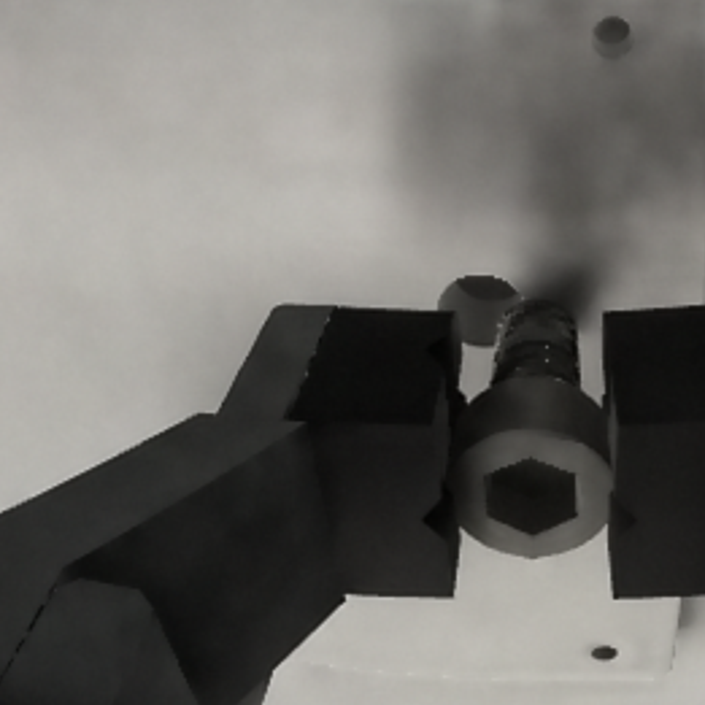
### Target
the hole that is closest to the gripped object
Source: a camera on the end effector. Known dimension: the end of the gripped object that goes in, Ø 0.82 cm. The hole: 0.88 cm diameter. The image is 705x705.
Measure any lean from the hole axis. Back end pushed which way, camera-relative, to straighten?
Away from the camera.

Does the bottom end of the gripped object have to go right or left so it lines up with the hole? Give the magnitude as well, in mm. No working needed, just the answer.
5.8 mm left

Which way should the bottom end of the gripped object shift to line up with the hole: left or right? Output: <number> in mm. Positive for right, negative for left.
-5.8

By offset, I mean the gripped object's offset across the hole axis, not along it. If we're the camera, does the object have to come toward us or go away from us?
toward us

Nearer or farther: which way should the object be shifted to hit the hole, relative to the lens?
Nearer
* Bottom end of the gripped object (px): [537, 332]
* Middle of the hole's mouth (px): [482, 312]
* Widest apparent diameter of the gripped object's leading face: 81 px
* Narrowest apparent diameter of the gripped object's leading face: 70 px
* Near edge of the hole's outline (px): [486, 276]
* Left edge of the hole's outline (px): [438, 306]
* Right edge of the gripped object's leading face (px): [577, 336]
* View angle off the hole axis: 34.3°
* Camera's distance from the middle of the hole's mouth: 9.3 cm
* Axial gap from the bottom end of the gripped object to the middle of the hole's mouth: 0.8 mm
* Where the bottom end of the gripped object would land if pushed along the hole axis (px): [537, 327]
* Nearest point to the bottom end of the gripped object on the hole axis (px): [481, 316]
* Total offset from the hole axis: 5.9 mm
